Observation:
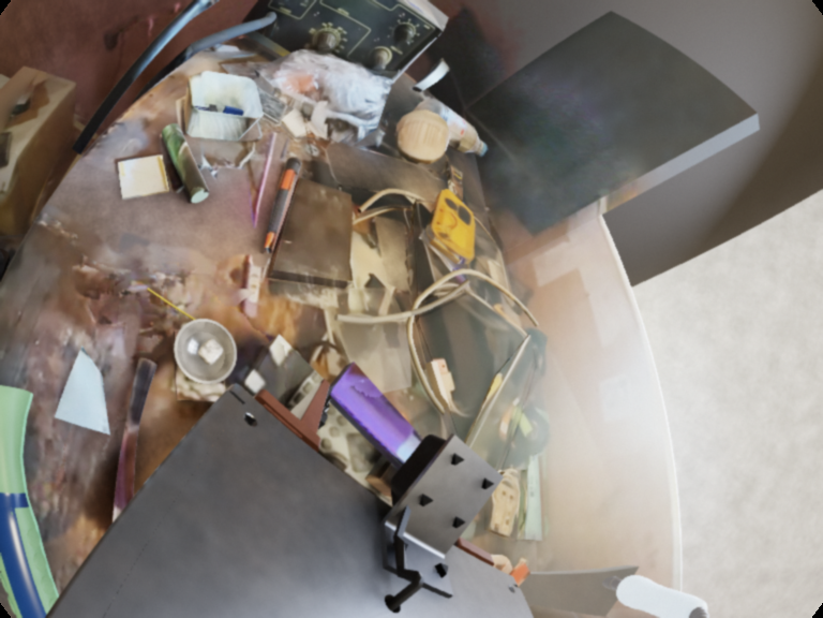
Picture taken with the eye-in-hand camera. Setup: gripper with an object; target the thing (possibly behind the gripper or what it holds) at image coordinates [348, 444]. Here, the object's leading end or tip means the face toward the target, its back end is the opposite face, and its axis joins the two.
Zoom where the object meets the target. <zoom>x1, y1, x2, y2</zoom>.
<zoom>160, 228, 550, 618</zoom>
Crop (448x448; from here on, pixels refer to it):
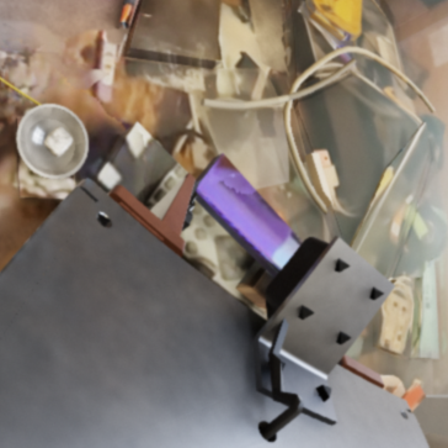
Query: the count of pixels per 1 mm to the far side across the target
1.6
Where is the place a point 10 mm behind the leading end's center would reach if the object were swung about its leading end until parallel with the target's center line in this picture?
(259, 219)
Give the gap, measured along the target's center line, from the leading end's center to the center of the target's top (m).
0.0242 m
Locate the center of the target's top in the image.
(217, 247)
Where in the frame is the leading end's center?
(246, 222)
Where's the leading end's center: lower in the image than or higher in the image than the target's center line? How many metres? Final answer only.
Higher, 0.0103 m
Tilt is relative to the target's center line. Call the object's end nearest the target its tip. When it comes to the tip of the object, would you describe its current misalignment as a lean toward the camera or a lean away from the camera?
Away
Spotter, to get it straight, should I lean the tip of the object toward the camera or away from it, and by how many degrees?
Toward the camera, 5°
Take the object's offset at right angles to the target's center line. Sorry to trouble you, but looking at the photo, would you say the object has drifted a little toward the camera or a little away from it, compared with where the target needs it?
away
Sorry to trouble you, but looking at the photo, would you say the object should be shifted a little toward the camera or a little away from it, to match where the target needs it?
toward
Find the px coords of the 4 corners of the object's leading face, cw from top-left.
(213, 158), (299, 248), (279, 281), (185, 189)
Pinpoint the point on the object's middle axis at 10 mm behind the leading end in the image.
(257, 219)
